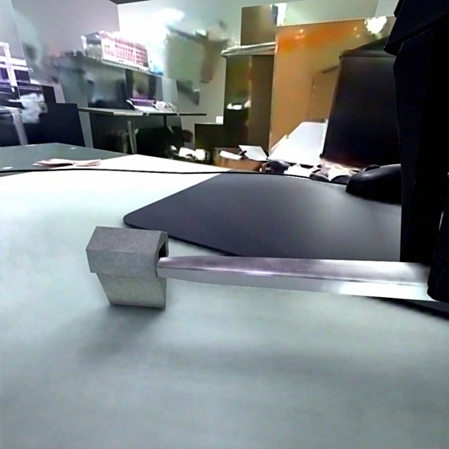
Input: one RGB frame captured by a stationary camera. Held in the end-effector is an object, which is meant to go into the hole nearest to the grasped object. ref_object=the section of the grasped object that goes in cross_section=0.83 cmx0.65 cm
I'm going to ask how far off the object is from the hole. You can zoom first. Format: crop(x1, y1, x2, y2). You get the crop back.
crop(120, 220, 230, 330)
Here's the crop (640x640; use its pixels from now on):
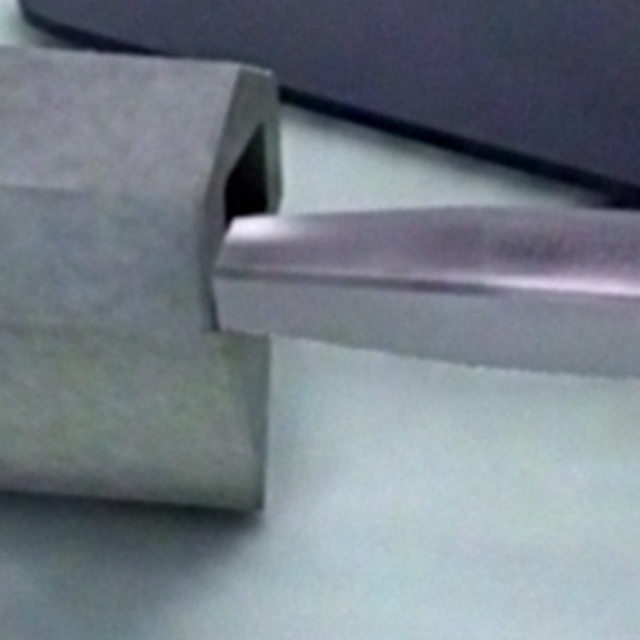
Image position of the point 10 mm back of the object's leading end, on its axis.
(386, 280)
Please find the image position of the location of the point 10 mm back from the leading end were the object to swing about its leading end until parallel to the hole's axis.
(386, 284)
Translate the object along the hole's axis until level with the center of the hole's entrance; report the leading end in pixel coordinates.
(211, 270)
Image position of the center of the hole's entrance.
(247, 196)
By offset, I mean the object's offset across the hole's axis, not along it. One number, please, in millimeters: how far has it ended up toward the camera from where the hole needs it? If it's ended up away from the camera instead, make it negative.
+6.2 mm
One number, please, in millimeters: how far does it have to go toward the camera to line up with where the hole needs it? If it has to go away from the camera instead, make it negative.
-6.2 mm
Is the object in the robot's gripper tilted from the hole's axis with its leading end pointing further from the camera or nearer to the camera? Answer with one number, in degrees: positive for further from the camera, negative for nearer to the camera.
1
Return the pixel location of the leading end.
(226, 271)
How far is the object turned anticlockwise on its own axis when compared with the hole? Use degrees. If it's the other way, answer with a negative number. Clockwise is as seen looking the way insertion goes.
5
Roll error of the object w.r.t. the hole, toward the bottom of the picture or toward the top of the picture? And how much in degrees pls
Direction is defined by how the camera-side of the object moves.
5° down
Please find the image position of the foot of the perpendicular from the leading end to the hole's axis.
(261, 197)
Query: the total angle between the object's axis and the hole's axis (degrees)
2
